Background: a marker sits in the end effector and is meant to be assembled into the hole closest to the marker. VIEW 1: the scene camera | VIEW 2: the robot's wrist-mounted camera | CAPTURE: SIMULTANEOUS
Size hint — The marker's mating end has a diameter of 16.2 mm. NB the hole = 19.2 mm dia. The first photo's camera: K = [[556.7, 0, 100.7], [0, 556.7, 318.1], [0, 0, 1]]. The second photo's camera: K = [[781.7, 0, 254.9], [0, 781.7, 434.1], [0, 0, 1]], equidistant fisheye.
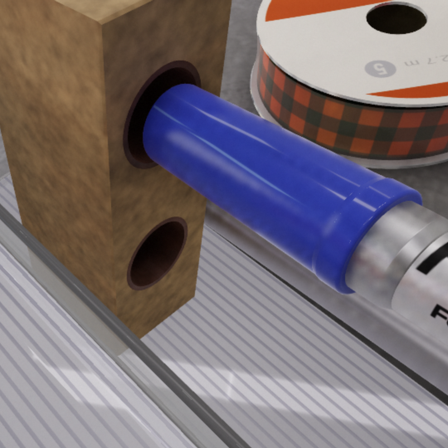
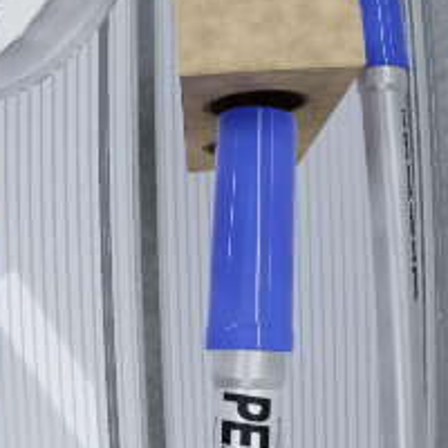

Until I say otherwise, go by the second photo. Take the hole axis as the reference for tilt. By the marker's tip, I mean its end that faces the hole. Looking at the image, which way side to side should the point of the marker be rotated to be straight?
Left
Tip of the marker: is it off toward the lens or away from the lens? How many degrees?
Away from the lens, 6°
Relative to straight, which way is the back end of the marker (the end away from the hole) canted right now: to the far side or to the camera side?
Camera side
